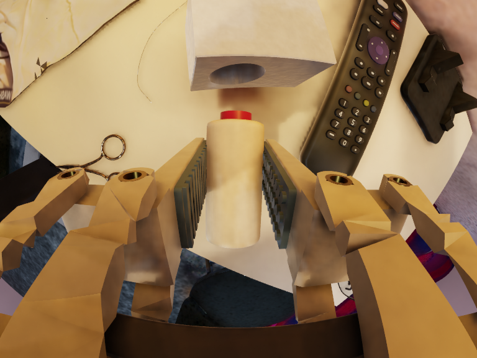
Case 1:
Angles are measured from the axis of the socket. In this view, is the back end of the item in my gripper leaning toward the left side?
Yes
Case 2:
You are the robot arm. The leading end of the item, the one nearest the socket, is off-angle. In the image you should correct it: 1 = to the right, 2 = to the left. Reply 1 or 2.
2
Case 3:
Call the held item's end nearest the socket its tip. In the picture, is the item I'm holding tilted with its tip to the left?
No
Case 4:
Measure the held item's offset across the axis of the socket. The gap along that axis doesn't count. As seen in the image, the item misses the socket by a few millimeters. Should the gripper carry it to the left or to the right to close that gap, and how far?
To the right, 3.0 mm
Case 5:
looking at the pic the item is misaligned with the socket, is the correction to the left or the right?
to the right
